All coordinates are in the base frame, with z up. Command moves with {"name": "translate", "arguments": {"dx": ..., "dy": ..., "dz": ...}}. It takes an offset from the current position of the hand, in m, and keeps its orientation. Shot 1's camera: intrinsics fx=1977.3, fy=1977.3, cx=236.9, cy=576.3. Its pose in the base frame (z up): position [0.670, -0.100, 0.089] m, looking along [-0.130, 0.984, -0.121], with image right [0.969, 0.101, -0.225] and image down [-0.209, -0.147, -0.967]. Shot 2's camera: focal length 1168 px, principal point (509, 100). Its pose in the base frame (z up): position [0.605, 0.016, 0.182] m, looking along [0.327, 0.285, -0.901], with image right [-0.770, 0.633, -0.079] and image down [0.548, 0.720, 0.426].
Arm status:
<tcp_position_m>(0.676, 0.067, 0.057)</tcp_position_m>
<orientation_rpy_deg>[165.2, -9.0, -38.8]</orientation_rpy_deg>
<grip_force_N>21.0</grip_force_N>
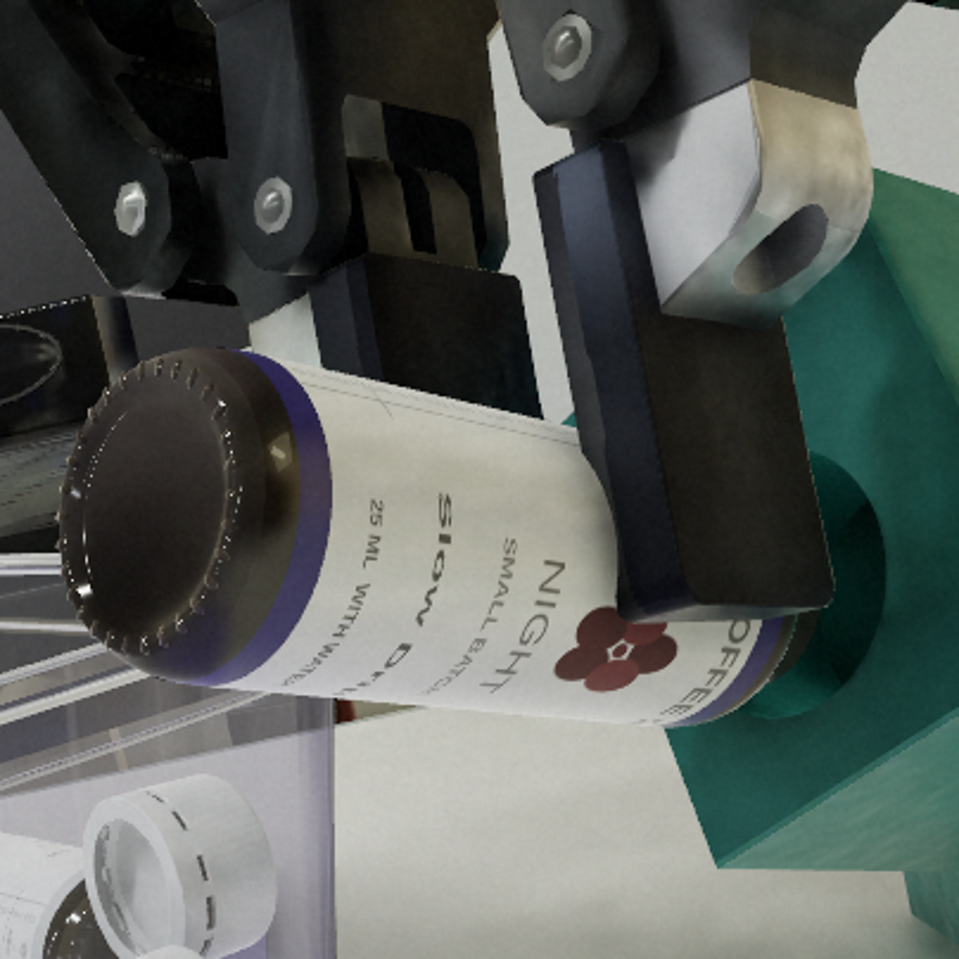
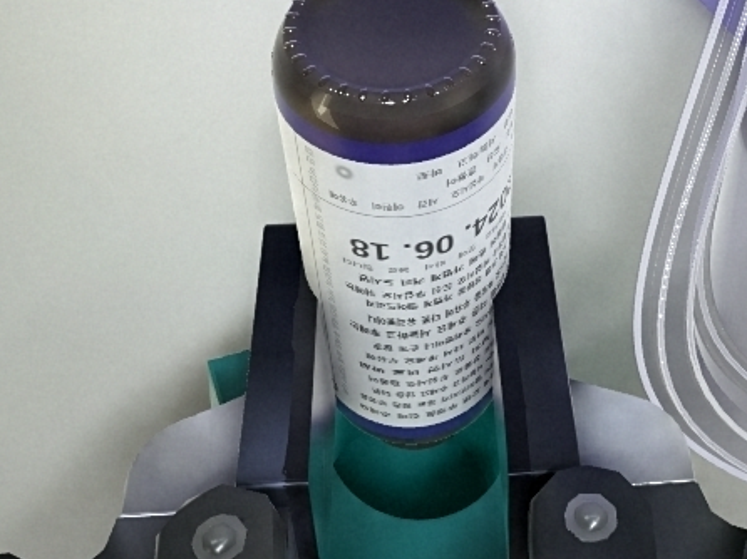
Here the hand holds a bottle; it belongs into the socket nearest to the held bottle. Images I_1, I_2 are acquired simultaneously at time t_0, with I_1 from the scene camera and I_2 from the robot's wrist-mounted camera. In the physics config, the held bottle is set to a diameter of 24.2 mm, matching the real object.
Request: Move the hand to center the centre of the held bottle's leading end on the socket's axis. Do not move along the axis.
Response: {"name": "translate", "arguments": {"dx": 0.000, "dy": 0.001, "dz": 0.002}}
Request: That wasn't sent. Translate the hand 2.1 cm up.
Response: {"name": "translate", "arguments": {"dx": 0.000, "dy": 0.000, "dz": 0.021}}
